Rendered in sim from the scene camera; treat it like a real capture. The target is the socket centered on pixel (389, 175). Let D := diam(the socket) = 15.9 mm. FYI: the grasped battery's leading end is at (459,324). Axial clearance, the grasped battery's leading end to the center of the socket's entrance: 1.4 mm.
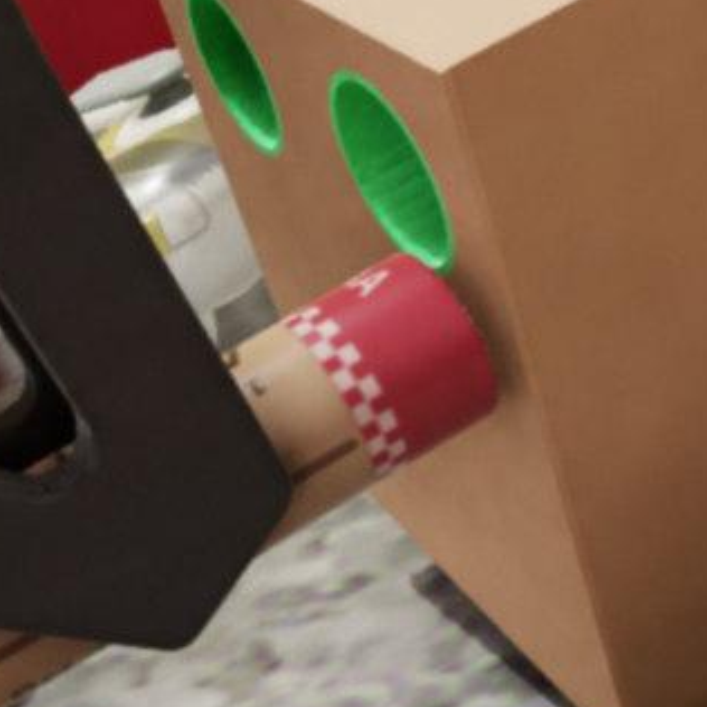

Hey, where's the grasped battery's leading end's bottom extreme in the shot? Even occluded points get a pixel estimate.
(506,404)
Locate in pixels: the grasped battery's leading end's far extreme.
(433,333)
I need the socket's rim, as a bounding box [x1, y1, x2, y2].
[334, 81, 447, 267]
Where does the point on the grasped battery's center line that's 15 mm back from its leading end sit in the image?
(291,424)
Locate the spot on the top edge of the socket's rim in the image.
(339,83)
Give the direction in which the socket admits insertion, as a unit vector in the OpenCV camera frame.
[0.87, -0.48, 0.12]
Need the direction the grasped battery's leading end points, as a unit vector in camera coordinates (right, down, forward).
[0.86, -0.50, 0.12]
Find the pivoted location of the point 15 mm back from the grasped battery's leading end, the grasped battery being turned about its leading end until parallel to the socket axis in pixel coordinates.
(289,419)
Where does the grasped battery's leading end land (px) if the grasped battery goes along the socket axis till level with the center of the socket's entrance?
(475,315)
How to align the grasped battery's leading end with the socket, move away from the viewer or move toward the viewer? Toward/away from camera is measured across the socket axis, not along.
away
